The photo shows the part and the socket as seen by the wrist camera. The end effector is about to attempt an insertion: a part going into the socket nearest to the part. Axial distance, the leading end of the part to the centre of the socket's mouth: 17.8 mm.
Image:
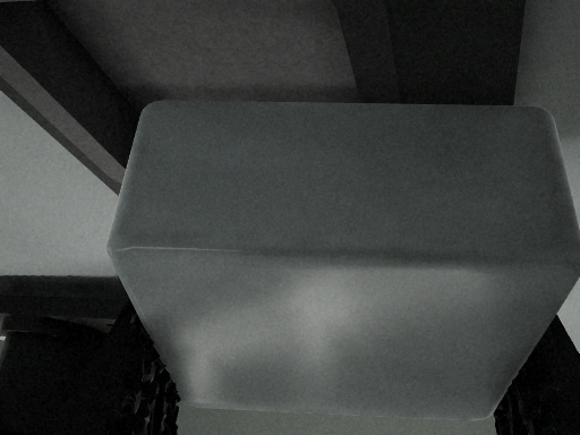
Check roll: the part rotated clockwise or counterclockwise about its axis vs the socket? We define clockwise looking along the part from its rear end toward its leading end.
Clockwise
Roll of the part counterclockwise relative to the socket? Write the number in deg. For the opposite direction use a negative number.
-10
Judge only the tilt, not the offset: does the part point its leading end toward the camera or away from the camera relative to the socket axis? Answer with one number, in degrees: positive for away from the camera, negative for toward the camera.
14
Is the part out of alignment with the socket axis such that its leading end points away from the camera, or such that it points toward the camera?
Away
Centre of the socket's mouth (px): (202, 108)
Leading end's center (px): (339, 223)
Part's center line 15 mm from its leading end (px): (337, 299)
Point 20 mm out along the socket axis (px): (178, 206)
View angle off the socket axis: 61°
